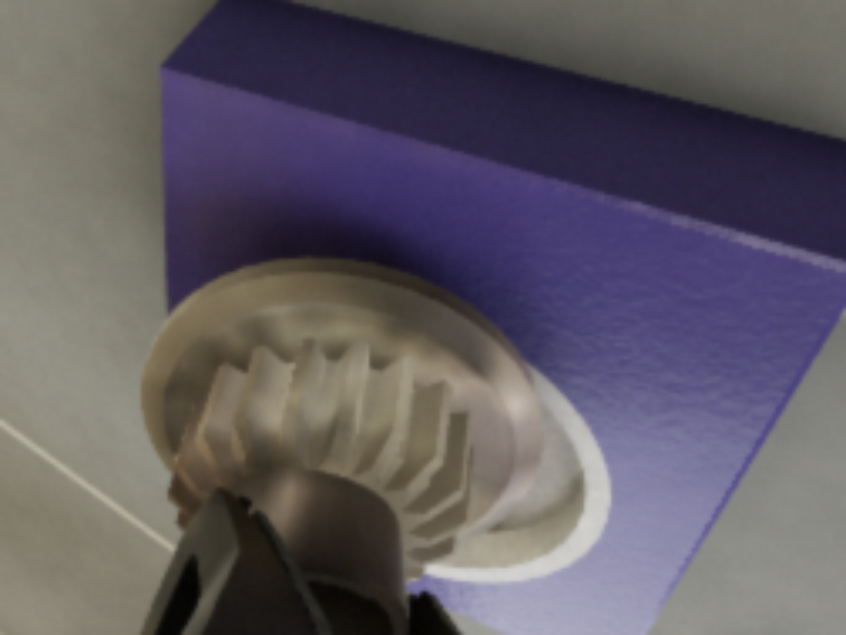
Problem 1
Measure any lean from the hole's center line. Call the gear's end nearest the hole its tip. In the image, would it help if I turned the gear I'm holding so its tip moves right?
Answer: Yes
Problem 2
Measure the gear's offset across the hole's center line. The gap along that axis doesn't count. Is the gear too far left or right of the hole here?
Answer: left
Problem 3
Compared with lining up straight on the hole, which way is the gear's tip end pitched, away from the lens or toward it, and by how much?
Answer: Away from the lens, 6.4°
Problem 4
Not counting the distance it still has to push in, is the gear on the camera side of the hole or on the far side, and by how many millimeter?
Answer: On the camera side, 23.3 mm.
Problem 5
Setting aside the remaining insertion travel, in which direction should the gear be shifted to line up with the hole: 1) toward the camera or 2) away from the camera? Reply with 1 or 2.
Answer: 2
